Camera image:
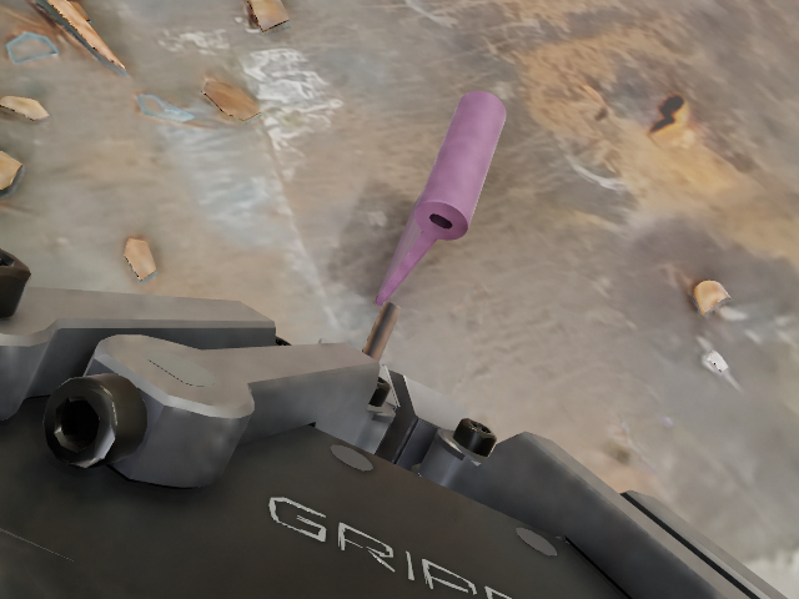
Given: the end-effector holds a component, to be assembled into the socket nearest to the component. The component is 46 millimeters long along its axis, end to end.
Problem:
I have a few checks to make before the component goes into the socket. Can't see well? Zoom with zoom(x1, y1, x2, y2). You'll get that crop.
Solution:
zoom(290, 170, 570, 450)
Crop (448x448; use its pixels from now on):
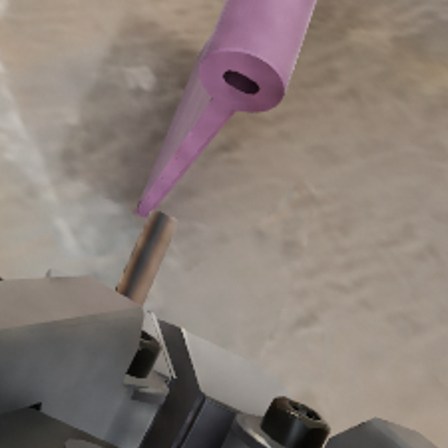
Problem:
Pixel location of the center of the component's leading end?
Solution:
(164, 215)
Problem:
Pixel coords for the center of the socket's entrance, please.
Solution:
(241, 82)
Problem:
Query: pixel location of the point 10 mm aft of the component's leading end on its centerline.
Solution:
(139, 276)
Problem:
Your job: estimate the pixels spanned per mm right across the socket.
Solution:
6.2
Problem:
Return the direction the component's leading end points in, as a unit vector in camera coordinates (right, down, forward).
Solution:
[0.36, -0.86, 0.36]
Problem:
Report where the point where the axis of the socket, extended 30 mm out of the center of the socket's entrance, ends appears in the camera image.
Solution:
(186, 230)
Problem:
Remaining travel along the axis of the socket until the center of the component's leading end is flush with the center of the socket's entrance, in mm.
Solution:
30.0 mm
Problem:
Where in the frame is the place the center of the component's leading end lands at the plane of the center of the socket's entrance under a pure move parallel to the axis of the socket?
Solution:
(222, 67)
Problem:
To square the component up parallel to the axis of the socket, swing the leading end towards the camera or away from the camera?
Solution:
away
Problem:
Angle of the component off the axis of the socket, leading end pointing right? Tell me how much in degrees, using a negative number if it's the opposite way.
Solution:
+1
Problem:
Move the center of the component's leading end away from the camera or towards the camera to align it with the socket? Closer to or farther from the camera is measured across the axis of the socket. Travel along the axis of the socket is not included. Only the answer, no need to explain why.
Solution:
away
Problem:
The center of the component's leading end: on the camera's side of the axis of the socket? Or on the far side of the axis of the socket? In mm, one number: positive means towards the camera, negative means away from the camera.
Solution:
+1.9
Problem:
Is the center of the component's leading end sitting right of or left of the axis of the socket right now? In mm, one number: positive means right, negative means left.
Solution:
-3.8
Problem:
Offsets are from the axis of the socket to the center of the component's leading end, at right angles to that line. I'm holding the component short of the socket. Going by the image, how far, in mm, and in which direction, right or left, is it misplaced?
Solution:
3.8 mm, left
